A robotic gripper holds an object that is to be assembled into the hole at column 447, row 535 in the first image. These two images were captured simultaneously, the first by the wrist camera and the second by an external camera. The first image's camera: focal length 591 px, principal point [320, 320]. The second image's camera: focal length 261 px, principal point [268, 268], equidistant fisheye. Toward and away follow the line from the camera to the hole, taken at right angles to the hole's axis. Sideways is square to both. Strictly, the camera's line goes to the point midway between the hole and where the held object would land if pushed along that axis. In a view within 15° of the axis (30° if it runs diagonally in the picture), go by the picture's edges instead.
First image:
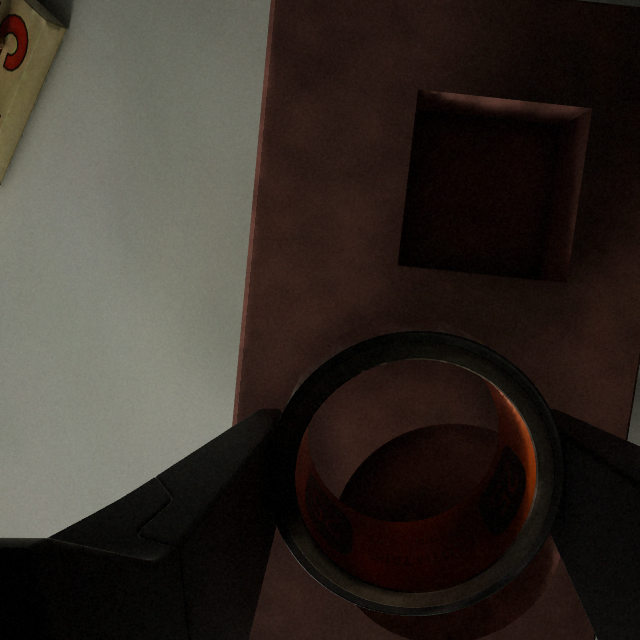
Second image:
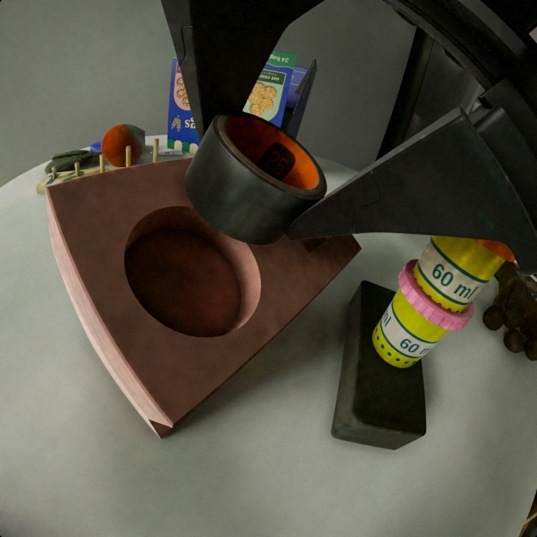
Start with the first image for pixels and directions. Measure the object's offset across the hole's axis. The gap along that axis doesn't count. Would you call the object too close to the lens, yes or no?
Yes
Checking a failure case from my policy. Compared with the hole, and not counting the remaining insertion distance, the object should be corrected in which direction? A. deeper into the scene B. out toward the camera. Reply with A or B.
A
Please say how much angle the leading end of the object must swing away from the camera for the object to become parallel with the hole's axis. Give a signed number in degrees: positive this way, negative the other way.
-1
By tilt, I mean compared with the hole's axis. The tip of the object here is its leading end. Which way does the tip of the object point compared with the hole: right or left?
Right
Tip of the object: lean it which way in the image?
Left
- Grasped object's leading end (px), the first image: [402, 431]
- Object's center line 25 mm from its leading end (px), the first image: [416, 476]
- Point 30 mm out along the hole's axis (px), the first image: [485, 616]
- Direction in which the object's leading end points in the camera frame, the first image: [0.05, -0.10, 0.99]
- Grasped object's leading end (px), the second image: [240, 197]
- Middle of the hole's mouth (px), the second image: [198, 264]
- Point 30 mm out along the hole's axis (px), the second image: [241, 213]
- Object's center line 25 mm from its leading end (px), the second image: [275, 150]
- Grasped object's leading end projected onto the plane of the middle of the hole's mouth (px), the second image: [226, 214]
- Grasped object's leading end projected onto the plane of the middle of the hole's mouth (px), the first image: [394, 416]
